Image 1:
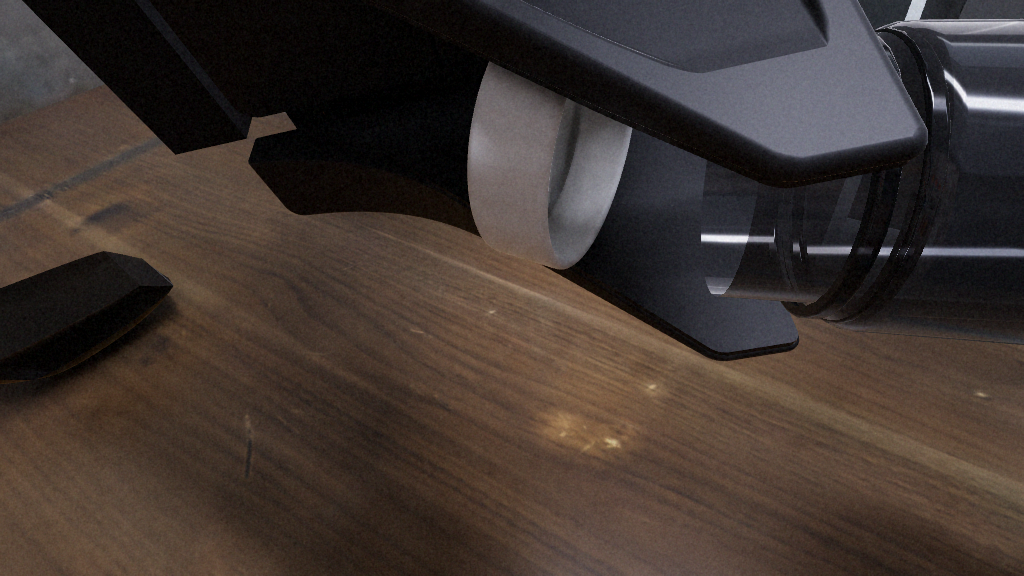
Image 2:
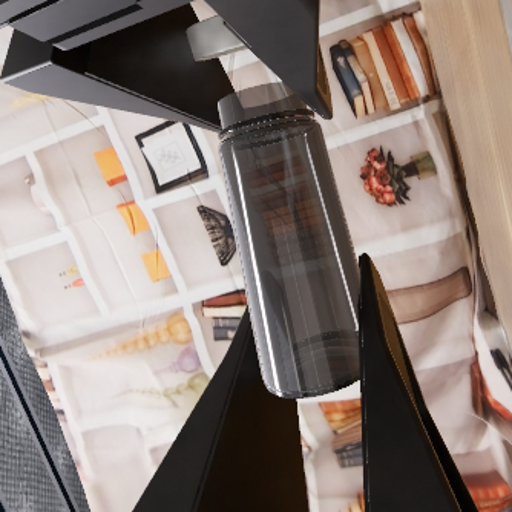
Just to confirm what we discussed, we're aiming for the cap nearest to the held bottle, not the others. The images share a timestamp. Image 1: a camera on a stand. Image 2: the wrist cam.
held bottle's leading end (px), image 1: [725, 179]
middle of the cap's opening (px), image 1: [597, 150]
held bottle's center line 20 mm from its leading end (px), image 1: [897, 186]
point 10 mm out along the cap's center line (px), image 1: [667, 165]
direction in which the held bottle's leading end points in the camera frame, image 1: [-0.98, -0.07, 0.16]
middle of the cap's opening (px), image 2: [245, 47]
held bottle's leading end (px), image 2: [260, 96]
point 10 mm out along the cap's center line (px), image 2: [253, 74]
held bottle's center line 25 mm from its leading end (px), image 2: [276, 166]
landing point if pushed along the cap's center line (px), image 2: [245, 47]
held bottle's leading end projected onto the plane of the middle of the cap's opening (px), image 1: [595, 152]
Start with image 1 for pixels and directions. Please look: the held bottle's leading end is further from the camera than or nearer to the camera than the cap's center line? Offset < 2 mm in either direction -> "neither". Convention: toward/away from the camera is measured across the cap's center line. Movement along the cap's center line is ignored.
neither
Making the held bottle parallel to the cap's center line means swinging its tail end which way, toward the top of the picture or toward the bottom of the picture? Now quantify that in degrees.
9° down
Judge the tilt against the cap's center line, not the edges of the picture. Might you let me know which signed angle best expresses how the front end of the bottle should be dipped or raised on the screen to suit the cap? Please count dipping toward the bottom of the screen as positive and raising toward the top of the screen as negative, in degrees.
-9°
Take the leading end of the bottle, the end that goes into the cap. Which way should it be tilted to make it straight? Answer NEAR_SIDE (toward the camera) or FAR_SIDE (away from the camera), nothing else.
FAR_SIDE
